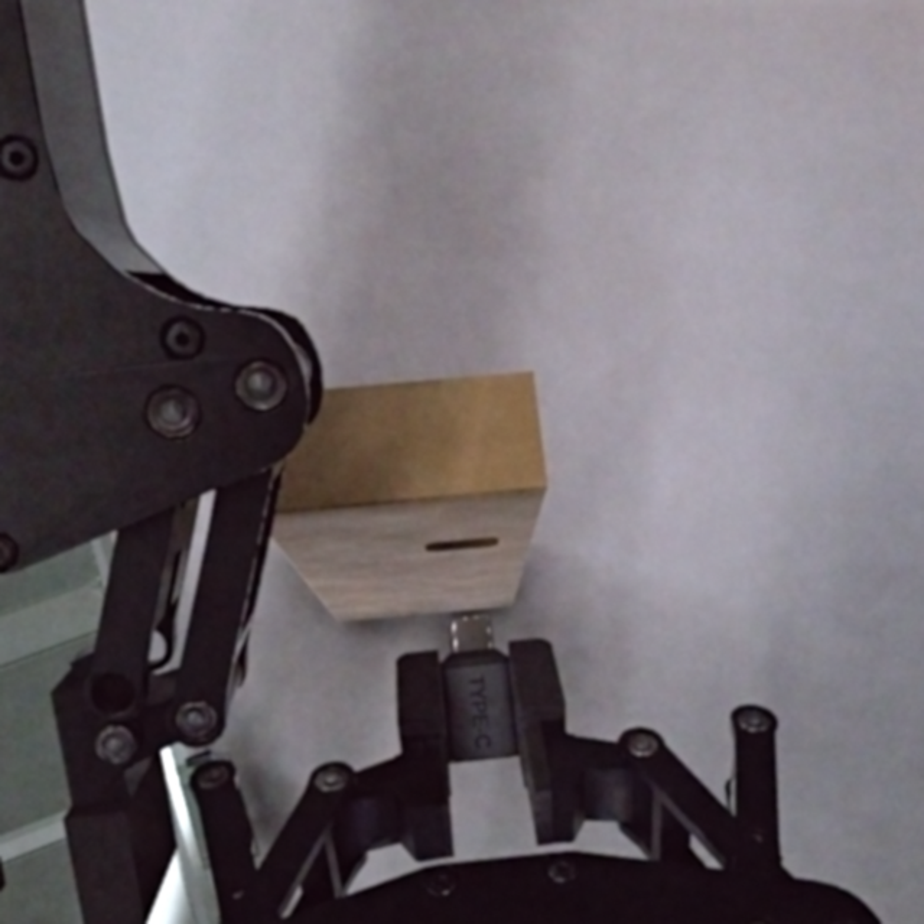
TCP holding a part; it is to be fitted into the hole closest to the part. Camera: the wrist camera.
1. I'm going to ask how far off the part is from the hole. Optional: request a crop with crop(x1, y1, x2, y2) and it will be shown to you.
crop(280, 490, 630, 840)
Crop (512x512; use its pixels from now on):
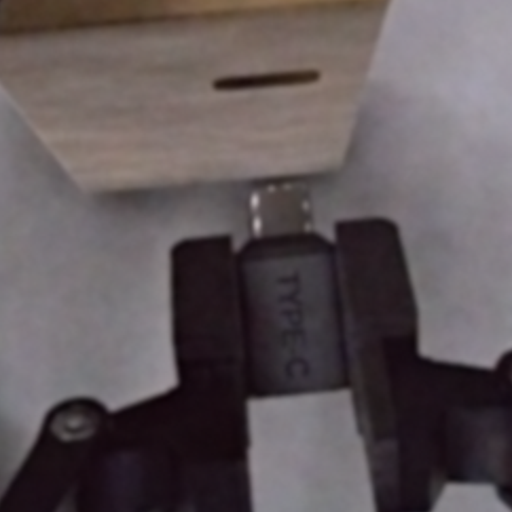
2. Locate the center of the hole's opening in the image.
(266, 80)
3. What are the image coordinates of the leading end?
(277, 186)
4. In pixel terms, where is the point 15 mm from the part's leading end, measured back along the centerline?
(289, 304)
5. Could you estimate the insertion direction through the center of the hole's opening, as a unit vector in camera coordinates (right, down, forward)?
[-0.09, -0.95, 0.31]
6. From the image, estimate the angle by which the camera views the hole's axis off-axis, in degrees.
77
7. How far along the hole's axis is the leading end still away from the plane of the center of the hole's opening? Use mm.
14.6 mm
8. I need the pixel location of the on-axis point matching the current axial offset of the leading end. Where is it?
(276, 189)
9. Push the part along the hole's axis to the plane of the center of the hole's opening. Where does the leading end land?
(267, 77)
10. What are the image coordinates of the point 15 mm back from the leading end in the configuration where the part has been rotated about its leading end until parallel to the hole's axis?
(288, 304)
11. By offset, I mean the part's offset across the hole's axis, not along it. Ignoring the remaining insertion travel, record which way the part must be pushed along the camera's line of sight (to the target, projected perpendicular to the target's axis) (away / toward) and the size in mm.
Away, 2.2 mm
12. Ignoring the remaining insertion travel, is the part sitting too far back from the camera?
No.
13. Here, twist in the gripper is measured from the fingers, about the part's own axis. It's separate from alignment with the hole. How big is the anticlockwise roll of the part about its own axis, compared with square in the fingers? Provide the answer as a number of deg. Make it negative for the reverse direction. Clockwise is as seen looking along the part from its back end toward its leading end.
0
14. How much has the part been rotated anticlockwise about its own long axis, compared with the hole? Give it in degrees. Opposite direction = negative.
0
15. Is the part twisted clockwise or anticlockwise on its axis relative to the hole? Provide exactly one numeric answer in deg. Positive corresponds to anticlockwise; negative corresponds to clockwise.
0
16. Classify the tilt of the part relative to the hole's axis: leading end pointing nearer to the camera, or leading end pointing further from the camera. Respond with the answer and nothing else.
further
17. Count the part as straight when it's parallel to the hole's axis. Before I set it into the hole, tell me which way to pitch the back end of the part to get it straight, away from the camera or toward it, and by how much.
Away from the camera by 3°
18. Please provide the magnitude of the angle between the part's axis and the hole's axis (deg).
3
